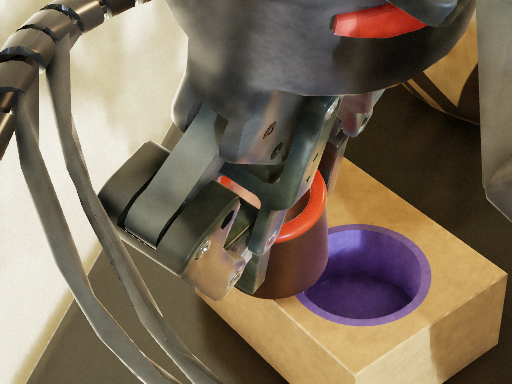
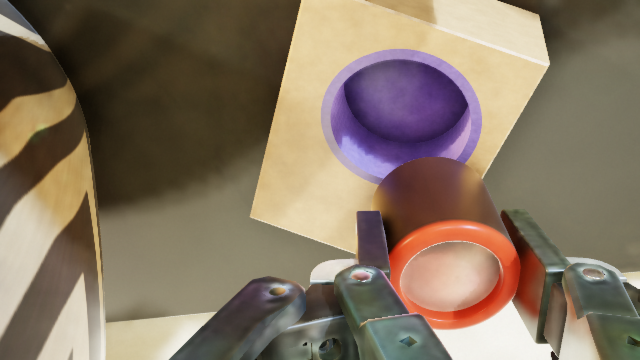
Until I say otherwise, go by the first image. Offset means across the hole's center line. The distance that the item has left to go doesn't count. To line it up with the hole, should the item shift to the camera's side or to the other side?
the camera's side
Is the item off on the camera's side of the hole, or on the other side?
the other side
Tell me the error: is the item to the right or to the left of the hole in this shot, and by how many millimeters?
To the left, 30 millimeters
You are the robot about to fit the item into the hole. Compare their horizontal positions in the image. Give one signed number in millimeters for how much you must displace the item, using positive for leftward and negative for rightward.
-30 mm
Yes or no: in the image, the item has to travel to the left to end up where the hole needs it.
No
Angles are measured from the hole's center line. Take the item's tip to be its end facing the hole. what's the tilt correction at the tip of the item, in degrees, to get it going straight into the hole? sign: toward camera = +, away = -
+13°
